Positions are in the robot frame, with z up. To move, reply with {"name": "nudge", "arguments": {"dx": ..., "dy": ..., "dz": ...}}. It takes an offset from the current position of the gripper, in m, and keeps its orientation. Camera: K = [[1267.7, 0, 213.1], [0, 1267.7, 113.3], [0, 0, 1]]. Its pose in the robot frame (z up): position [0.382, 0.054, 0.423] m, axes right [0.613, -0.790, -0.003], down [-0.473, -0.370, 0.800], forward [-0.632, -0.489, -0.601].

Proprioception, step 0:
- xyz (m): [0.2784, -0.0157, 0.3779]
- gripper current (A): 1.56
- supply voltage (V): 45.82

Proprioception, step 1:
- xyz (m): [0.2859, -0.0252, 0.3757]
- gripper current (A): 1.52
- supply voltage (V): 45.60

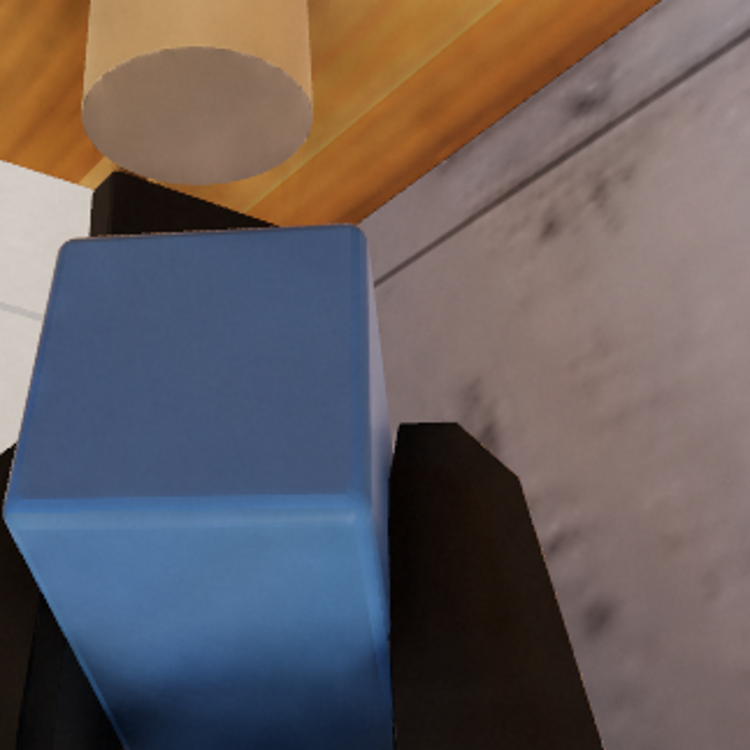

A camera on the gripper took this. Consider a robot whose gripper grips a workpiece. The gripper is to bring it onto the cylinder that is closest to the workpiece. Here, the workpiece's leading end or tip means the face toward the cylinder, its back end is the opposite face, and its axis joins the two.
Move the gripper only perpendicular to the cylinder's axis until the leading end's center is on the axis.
{"name": "nudge", "arguments": {"dx": -0.0026, "dy": 0.0062, "dz": 0.0000}}
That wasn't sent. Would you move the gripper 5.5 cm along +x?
{"name": "nudge", "arguments": {"dx": 0.0550, "dy": 0.0000, "dz": 0.0000}}
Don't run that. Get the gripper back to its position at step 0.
{"name": "nudge", "arguments": {"dx": -0.0075, "dy": 0.0095, "dz": 0.0022}}
